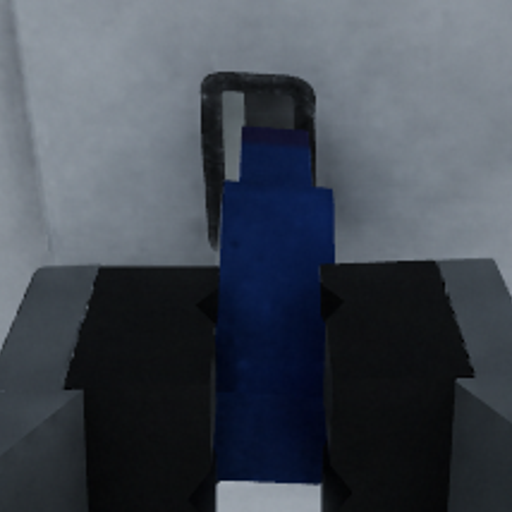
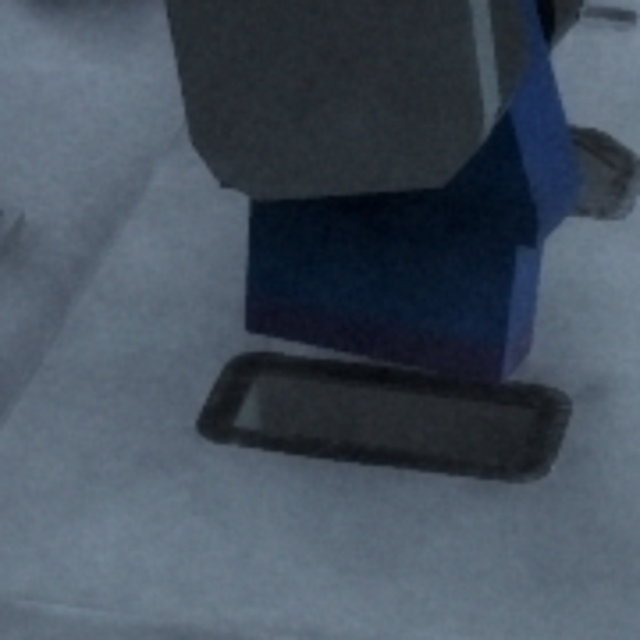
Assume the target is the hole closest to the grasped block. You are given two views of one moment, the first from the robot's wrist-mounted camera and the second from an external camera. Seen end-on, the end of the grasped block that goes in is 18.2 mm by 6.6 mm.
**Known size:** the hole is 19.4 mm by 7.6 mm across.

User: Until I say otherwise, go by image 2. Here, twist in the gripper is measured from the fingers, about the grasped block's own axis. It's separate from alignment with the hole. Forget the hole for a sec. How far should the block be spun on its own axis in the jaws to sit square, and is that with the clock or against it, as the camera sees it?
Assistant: 5 degrees against the clock
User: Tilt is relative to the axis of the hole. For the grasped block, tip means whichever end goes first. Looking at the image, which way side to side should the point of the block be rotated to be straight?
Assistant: Right
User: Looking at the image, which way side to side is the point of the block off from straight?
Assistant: Left
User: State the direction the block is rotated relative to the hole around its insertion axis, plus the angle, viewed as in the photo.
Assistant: clockwise, 8°
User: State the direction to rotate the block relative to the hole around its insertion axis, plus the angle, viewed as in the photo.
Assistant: counterclockwise, 8°
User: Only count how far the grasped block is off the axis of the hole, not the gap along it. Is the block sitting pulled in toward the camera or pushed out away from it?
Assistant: Pushed out away from the camera, 1.5 mm.
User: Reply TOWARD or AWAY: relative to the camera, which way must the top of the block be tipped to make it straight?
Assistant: TOWARD
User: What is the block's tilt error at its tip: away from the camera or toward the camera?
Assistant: The tip is off by 9° toward the camera.
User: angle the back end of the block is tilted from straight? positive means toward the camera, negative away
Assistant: -9°
